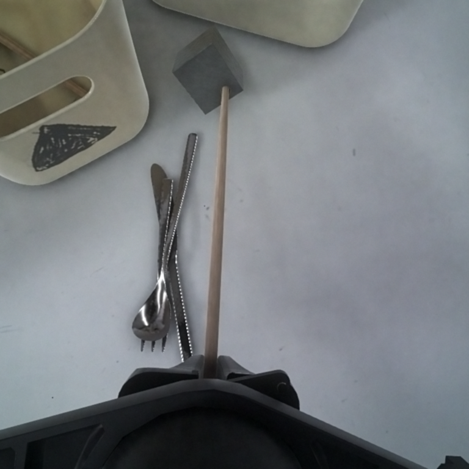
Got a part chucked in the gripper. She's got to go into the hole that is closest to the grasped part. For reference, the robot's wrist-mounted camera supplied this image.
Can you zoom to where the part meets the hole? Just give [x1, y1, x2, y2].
[170, 40, 270, 140]
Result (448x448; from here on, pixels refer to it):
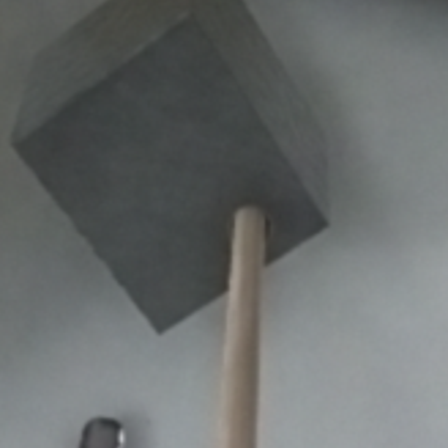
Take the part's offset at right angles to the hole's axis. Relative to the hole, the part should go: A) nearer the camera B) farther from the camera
B
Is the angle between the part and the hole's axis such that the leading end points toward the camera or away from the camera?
toward
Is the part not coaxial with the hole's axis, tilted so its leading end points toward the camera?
yes
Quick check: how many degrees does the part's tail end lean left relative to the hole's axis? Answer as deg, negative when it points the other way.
1
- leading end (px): (250, 216)
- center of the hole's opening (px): (250, 228)
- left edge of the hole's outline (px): (230, 227)
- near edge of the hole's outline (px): (251, 208)
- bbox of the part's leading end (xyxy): [235, 203, 265, 229]
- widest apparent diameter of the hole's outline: 40 px
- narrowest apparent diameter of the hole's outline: 39 px
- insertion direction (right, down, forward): [0.00, -0.75, 0.66]
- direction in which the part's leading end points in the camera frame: [0.03, -0.88, 0.47]
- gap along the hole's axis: 4 mm
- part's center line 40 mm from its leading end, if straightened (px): (246, 326)
